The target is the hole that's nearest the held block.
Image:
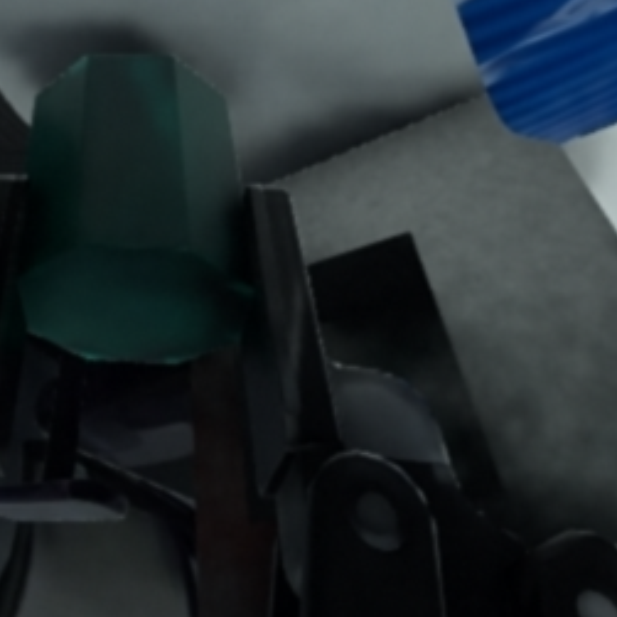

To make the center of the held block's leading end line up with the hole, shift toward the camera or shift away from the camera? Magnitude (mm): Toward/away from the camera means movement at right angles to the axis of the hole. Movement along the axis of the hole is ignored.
19 mm toward
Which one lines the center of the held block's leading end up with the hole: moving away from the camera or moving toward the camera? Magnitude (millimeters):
19 mm toward
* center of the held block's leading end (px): (198,247)
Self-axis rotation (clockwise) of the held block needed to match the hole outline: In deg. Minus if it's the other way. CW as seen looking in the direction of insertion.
0
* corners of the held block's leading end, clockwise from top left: (158,182), (224,143), (254,337), (168,369)
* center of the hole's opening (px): (334,369)
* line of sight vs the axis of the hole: 33°
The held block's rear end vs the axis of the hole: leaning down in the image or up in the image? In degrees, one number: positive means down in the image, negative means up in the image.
8
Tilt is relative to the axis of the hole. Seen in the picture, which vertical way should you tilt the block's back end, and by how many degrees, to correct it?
Up, 8°
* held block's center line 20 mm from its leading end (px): (124,202)
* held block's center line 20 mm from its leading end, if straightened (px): (133,191)
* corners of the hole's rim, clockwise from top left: (228,291), (410,229), (506,496), (248,529)
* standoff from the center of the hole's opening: 24 mm
